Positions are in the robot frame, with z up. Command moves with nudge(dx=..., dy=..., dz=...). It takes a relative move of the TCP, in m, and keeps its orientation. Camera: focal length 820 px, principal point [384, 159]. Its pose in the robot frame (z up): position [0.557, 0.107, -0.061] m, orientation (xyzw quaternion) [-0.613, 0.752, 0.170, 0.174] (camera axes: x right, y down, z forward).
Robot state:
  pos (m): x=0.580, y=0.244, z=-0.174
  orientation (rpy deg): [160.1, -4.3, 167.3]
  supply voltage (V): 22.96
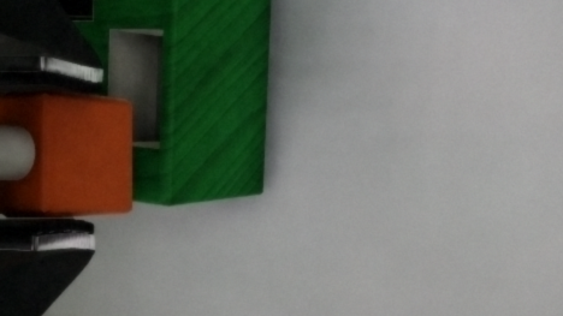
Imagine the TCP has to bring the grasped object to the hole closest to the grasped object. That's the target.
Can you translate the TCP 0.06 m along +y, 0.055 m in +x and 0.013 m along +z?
nudge(dx=0.055, dy=0.060, dz=0.013)
